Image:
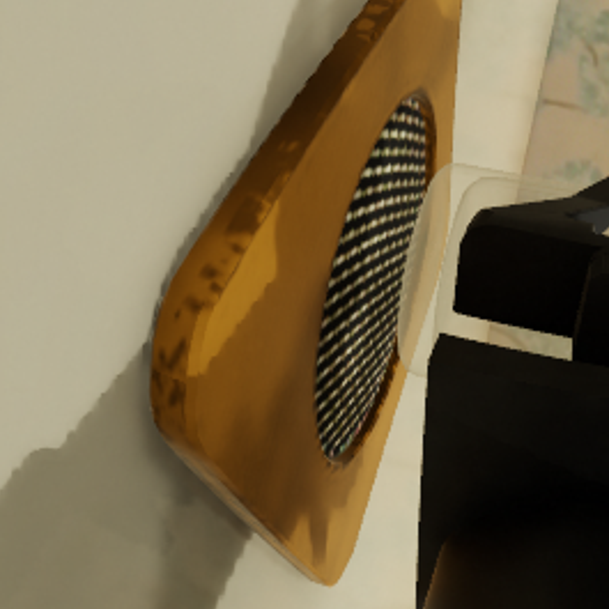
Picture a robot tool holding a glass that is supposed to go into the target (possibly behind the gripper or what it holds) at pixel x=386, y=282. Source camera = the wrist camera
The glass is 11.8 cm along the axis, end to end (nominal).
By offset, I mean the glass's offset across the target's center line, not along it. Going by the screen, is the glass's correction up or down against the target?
The correction is down on the screen.

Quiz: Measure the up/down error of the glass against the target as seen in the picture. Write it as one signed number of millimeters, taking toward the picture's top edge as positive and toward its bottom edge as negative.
+6 mm

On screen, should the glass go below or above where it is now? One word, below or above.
below

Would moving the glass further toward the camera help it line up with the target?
Yes

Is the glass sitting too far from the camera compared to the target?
Yes
